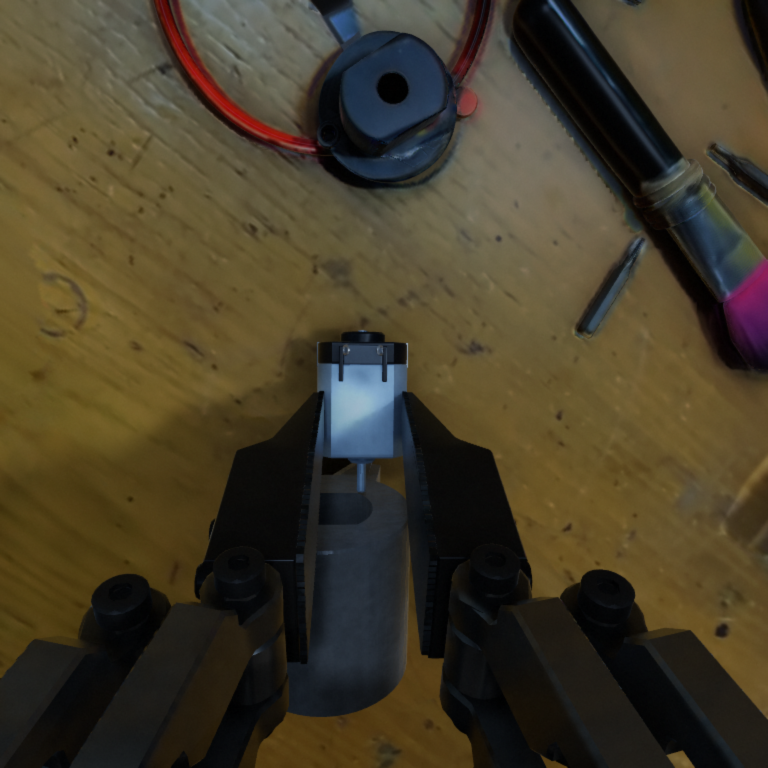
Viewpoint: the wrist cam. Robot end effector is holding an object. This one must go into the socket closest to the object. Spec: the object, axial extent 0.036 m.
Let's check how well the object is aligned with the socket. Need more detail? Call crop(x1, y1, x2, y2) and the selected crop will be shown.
crop(180, 260, 460, 540)
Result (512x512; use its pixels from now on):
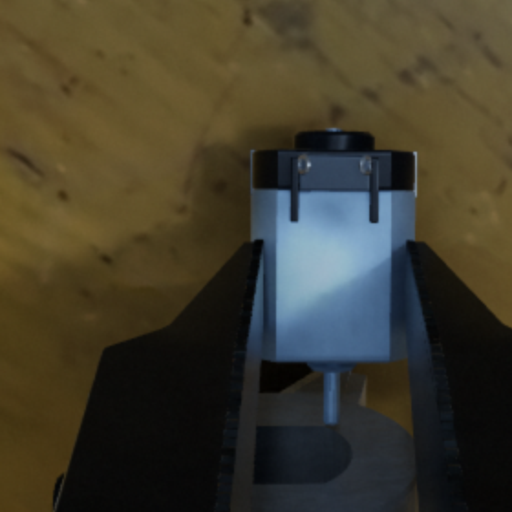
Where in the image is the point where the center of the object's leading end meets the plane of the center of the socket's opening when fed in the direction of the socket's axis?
(331, 445)
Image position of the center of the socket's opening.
(267, 453)
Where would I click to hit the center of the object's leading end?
(331, 423)
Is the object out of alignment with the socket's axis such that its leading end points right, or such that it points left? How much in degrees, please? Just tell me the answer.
0°
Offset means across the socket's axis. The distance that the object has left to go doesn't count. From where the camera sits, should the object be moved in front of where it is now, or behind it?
in front
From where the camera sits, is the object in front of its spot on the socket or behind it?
behind
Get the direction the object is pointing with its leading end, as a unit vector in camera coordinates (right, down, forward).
[-0.01, 1.00, 0.03]
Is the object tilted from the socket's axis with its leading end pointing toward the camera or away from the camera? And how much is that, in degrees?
toward, 14°
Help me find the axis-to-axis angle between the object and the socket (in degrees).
14°
